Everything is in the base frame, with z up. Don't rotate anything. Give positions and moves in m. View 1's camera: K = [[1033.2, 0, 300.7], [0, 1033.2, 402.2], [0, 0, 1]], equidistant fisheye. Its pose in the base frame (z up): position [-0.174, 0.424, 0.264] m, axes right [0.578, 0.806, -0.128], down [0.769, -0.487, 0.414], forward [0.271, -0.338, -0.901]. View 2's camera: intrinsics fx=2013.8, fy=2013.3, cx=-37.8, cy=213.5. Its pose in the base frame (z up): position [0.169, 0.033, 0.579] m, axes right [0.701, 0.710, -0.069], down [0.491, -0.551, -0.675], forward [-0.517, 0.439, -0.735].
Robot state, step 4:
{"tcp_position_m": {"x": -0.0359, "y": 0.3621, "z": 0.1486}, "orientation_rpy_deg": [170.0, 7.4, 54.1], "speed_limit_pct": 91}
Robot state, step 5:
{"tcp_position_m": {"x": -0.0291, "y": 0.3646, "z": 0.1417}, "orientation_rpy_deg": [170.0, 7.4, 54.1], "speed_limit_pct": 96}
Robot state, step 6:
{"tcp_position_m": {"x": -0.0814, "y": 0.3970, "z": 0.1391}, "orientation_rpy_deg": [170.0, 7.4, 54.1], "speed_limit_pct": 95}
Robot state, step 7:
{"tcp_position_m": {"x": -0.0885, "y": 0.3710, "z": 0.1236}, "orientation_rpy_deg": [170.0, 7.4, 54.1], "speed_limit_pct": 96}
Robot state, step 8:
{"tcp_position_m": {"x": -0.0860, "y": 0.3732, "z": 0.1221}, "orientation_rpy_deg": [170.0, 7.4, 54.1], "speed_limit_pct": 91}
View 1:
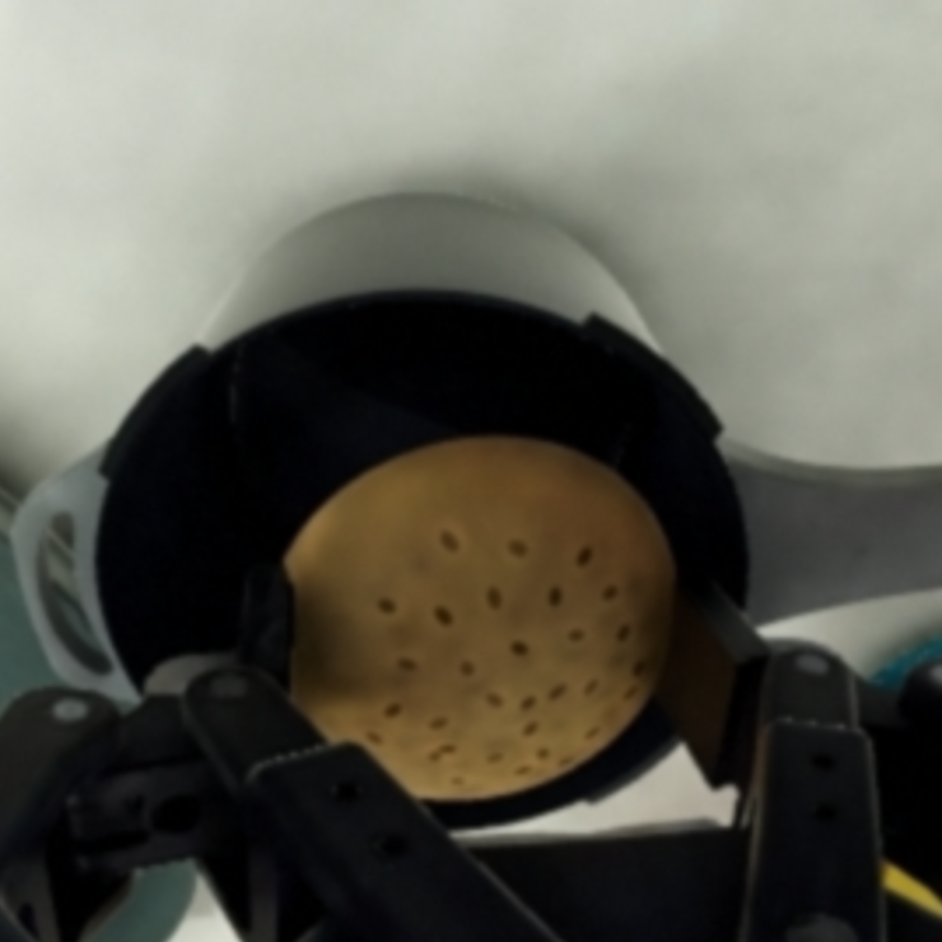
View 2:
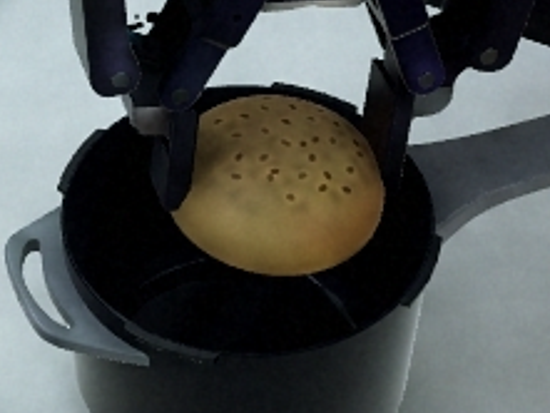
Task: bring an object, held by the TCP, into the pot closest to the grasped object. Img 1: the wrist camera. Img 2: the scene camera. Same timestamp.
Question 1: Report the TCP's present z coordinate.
0.1221 m
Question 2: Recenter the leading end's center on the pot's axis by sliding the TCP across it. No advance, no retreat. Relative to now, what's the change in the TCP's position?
{"x": -0.0033, "y": -0.0085, "z": 0.0000}
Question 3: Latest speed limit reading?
91%
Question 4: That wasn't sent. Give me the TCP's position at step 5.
{"x": -0.0291, "y": 0.3646, "z": 0.1417}
